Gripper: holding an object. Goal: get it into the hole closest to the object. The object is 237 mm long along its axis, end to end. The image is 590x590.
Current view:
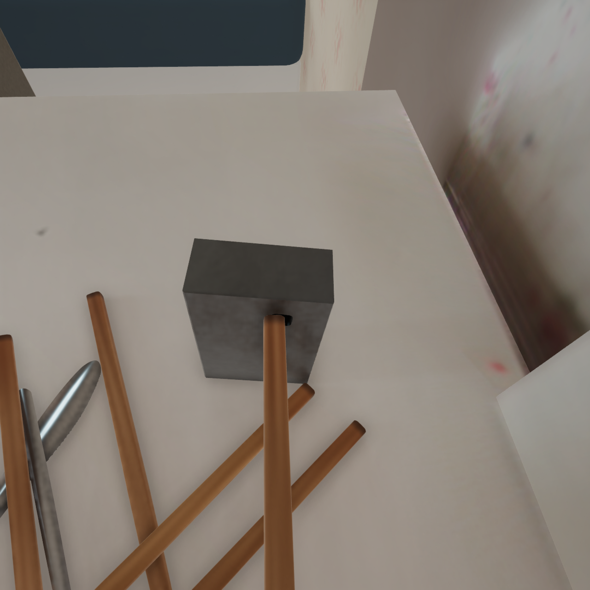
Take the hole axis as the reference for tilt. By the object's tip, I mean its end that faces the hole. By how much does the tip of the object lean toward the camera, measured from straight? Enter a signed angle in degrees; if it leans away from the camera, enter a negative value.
2°
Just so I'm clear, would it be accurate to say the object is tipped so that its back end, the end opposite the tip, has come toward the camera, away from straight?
No
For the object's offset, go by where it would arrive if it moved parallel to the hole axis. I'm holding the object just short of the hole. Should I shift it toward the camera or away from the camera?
I should shift it away from the camera.
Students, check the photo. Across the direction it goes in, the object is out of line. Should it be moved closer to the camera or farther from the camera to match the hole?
Farther
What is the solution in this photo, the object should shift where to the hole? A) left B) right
B
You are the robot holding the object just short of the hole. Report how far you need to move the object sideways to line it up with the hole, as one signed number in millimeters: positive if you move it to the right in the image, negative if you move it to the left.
+2.8 mm
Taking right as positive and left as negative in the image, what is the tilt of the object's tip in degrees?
-4°
